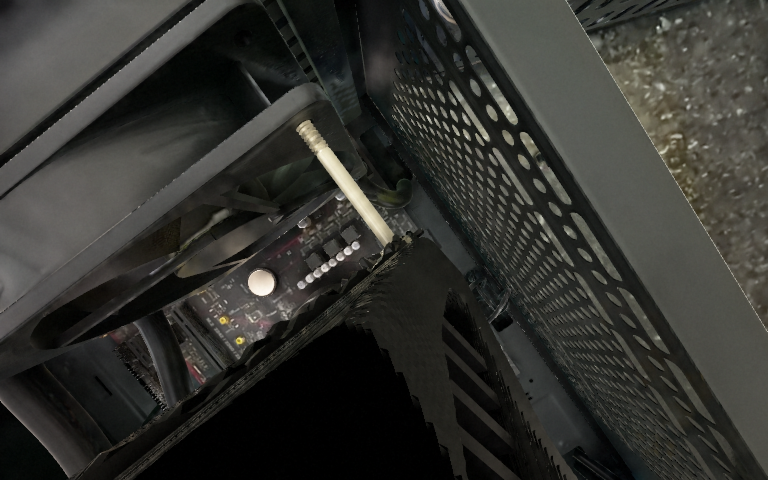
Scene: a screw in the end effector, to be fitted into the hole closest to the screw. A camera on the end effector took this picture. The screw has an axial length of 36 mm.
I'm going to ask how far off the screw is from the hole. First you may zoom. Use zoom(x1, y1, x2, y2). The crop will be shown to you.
zoom(250, 60, 440, 250)
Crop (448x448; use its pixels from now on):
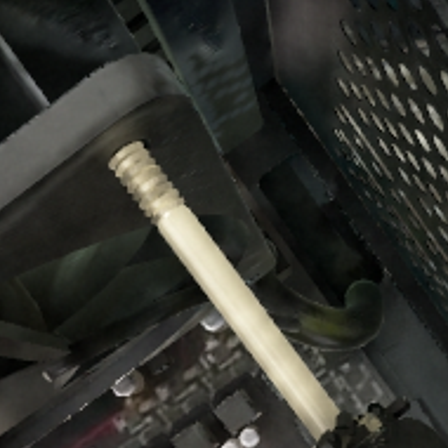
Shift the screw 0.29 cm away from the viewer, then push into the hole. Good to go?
Yes. It's already straight, so go ahead.
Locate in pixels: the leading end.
(122, 150)
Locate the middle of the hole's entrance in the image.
(130, 155)
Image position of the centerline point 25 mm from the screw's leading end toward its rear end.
(301, 390)
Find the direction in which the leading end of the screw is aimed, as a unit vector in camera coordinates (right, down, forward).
[-0.60, -0.80, -0.10]
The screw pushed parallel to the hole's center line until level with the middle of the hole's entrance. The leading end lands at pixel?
(119, 146)
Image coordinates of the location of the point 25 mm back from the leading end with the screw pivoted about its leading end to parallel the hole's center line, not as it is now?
(298, 392)
